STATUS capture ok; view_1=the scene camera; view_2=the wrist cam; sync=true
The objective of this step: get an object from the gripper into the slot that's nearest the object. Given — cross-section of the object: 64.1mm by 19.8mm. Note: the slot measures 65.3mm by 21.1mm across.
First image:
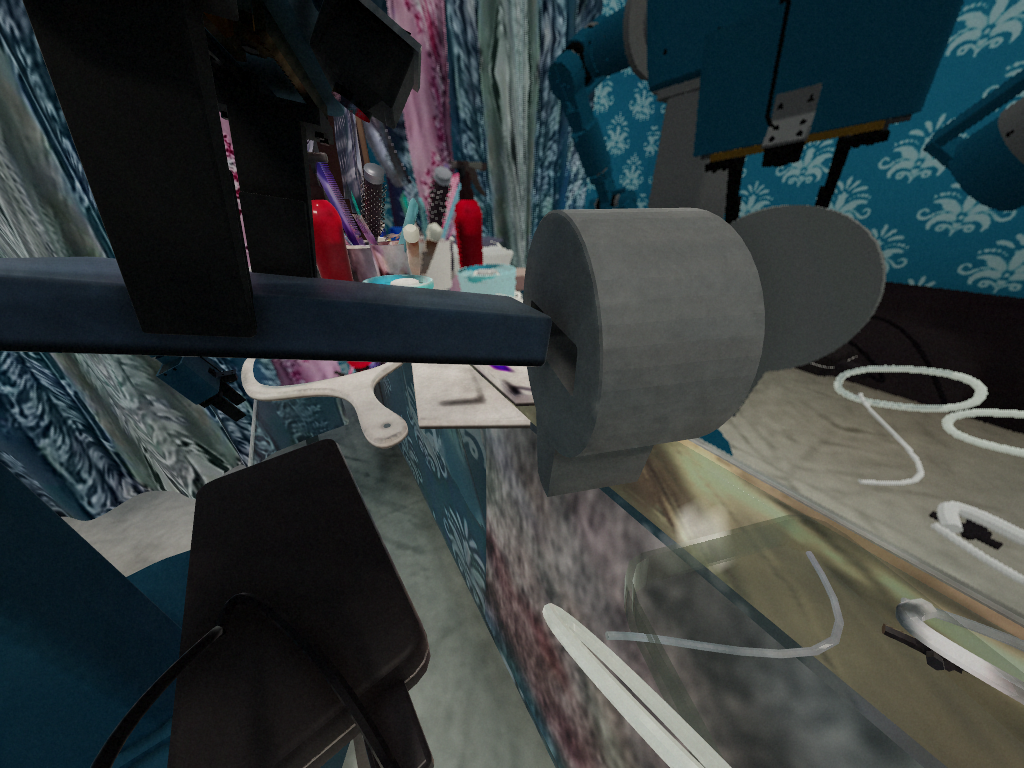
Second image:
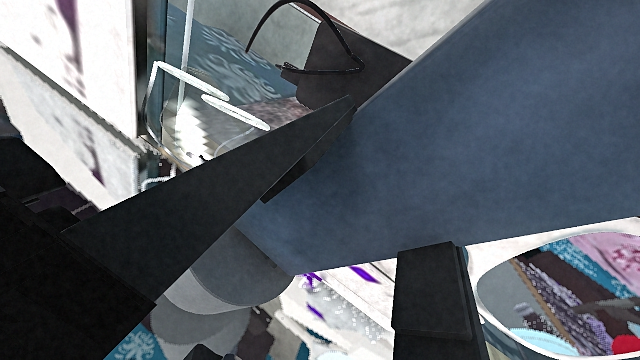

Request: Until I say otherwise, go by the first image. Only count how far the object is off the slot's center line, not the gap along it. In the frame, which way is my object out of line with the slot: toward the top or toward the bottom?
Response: top
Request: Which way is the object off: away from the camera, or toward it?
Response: away
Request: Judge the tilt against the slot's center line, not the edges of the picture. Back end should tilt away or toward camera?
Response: away
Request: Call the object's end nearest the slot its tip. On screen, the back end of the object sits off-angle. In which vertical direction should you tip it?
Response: Down
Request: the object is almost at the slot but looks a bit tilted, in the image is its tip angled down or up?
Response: its tip is angled down.
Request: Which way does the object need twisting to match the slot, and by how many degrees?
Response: Clockwise, 7°
